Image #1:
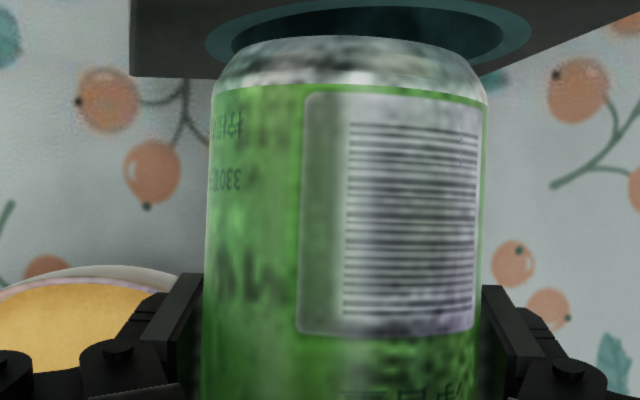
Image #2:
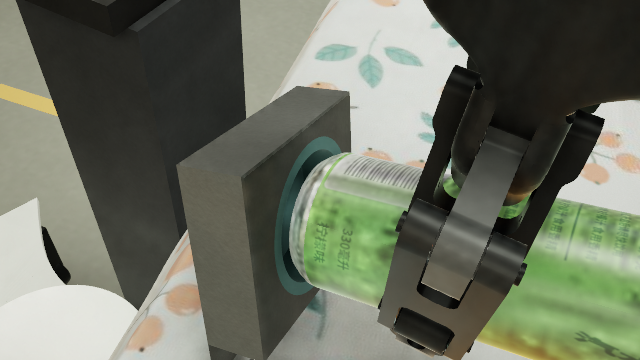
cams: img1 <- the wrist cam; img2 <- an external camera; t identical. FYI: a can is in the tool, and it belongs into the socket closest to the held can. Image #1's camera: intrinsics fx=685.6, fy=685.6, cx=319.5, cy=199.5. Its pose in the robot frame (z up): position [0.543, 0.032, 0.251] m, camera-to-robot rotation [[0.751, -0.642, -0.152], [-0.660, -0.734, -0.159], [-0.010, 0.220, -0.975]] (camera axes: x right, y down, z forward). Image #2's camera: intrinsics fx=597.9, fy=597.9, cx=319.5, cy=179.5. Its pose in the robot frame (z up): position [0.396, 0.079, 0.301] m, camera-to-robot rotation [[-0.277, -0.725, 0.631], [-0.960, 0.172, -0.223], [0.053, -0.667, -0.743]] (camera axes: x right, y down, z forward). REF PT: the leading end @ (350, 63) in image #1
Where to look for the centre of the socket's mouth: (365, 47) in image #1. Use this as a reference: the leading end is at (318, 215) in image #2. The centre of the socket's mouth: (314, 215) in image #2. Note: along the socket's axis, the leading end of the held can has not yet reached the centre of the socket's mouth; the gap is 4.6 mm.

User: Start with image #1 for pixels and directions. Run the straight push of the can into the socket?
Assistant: Not yet. Swing the can's rear end 4° right, pivoting on its leading end. Move the can 3.3 mm right and 5.4 mm away from the camera. Then guide it straight in.
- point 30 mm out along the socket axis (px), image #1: (368, 184)
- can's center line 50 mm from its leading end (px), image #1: (340, 300)
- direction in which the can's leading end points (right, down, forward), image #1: [0.04, -1.00, 0.01]
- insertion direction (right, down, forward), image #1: [-0.02, -1.00, 0.03]
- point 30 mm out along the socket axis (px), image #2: (379, 229)
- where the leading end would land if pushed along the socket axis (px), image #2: (309, 213)
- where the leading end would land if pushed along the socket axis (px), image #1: (350, 41)

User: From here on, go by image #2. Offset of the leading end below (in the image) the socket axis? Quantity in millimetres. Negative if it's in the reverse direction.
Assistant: -0.6

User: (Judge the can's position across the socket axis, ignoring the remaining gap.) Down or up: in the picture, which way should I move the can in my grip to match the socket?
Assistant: down
